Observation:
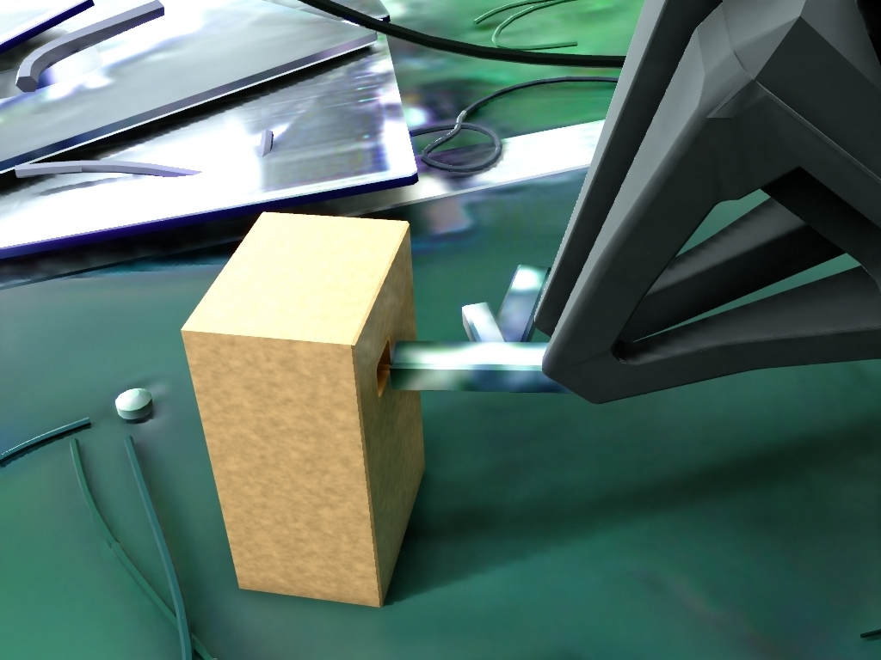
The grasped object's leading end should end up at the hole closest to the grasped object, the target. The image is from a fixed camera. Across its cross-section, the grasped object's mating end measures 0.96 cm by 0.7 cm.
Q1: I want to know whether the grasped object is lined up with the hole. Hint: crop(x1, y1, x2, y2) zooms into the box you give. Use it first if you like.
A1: crop(340, 240, 570, 470)
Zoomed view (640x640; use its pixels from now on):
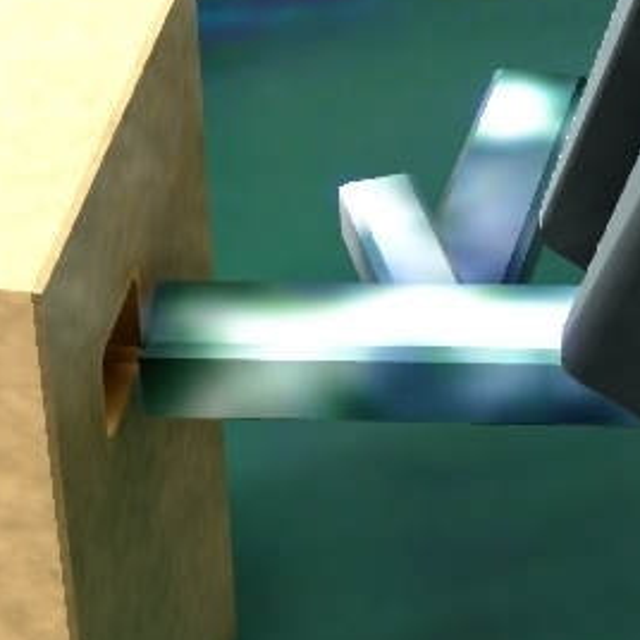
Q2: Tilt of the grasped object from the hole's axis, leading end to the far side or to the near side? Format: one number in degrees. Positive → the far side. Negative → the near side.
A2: -0.4
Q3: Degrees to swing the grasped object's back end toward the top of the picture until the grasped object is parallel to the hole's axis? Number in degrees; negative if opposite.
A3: -2.2
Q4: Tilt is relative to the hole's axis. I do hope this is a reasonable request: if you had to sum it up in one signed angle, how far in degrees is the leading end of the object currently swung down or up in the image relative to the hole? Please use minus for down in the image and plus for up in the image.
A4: -2.2°
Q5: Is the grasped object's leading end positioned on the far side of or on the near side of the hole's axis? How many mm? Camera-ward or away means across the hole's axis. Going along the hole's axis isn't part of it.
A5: far side, 5.0 mm
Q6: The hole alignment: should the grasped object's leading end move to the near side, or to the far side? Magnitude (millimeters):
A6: near side, 5.0 mm
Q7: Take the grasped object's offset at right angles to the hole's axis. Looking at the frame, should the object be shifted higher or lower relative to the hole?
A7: Lower
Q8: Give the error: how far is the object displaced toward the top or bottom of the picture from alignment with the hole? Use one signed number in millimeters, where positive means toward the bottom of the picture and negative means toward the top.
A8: -0.9 mm
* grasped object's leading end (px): (147, 348)
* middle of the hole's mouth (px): (122, 357)
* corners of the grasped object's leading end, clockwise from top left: (155, 273), (164, 348), (139, 424), (130, 348)
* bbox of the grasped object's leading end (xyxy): [130, 273, 164, 424]
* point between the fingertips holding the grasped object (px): (623, 336)
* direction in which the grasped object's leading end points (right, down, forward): [-0.98, -0.04, 0.17]
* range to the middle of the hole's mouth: 20.4 cm
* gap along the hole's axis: 0.7 mm
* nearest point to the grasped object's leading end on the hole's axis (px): (131, 358)
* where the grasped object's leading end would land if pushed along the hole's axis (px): (139, 347)
